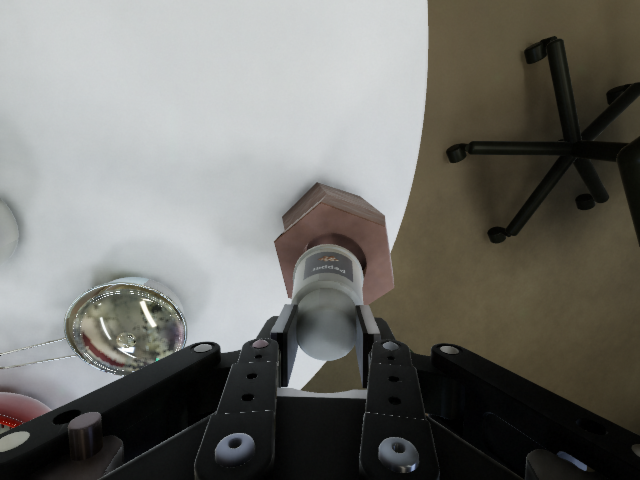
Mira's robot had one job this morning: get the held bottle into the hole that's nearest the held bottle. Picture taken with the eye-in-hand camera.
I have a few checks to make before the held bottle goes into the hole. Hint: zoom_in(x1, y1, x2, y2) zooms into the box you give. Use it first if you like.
zoom_in(210, 220, 390, 400)
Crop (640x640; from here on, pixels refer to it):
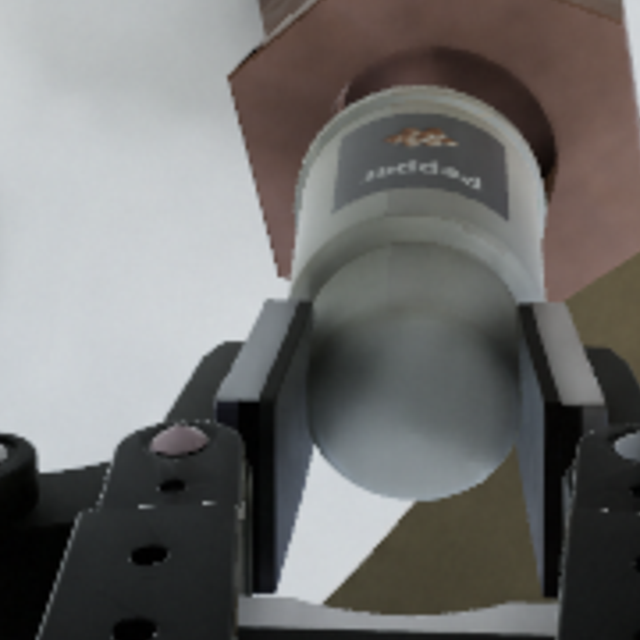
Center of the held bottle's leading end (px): (419, 202)
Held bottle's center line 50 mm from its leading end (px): (415, 331)
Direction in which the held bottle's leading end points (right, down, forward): [0.04, -0.26, 0.96]
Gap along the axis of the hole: 22 mm
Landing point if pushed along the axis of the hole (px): (436, 156)

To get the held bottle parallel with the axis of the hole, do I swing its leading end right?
Yes

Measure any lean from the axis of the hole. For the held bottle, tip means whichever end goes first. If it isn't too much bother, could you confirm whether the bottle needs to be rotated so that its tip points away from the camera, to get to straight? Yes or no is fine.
No
